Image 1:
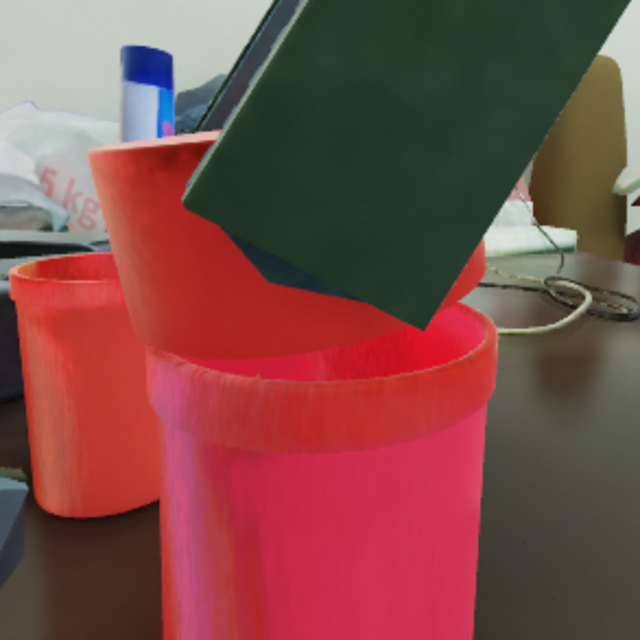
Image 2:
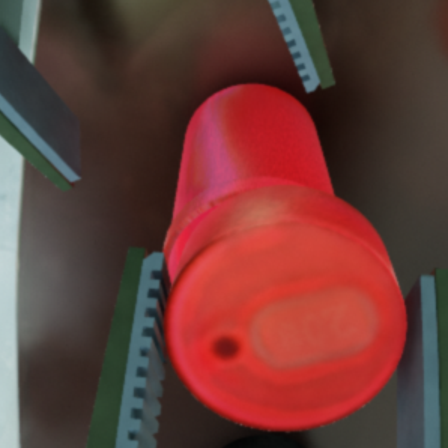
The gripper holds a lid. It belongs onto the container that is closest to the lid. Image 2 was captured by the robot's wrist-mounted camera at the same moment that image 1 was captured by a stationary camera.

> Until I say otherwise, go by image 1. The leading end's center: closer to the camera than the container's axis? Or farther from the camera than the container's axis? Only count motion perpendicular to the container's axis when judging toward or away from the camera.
farther
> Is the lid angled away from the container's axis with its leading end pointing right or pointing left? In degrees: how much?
right, 10°
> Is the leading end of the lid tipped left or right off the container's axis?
right
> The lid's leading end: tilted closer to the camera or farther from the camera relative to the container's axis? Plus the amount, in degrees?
farther, 7°
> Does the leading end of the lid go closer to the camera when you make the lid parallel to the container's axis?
yes
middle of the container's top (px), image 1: x=332, y=318
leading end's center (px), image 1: x=319, y=274
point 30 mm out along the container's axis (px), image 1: x=336, y=105
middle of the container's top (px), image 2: x=258, y=277
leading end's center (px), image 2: x=284, y=289
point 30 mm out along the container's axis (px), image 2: x=263, y=363
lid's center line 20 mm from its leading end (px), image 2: x=285, y=331
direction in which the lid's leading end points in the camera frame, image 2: [0.06, -0.33, 0.94]
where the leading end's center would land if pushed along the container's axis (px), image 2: x=283, y=275
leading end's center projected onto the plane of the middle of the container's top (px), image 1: x=318, y=308
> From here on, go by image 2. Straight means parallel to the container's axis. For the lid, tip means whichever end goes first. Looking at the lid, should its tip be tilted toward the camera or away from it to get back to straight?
toward
